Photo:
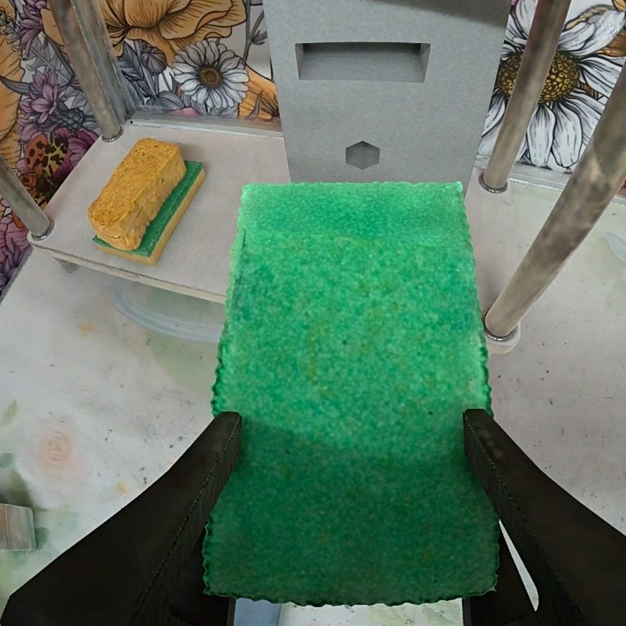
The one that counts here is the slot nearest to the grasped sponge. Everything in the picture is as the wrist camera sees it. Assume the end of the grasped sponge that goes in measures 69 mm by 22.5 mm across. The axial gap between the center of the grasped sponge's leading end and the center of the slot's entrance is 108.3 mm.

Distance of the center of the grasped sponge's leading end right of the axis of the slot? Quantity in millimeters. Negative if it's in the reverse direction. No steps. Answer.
-4.5
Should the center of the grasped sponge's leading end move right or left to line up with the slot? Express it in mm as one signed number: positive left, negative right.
-4.5
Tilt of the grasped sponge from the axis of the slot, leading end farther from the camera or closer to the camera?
closer
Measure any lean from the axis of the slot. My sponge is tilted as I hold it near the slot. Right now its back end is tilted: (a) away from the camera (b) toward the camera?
a
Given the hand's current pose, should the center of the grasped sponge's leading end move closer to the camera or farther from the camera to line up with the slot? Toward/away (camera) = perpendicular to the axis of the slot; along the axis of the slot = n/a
farther
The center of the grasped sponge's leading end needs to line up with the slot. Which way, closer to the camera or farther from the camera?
farther
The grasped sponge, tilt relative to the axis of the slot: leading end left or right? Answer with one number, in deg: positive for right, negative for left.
-1
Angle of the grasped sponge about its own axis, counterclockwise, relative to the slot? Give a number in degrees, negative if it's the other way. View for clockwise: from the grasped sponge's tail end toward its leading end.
0
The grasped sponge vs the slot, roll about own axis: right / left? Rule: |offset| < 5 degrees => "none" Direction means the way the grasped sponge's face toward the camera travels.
none
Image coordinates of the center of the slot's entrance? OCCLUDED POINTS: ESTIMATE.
[362, 62]
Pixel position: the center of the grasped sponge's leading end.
[351, 200]
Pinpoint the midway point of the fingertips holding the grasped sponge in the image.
[351, 417]
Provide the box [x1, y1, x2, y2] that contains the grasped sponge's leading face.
[246, 179, 457, 218]
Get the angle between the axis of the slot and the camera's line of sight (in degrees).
29
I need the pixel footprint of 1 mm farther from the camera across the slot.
1.6
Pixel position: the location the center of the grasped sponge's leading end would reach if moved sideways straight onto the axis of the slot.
[365, 217]
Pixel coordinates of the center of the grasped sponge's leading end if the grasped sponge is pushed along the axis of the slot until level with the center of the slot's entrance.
[354, 48]
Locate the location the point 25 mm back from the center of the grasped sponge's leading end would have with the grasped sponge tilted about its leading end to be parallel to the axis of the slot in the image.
[350, 265]
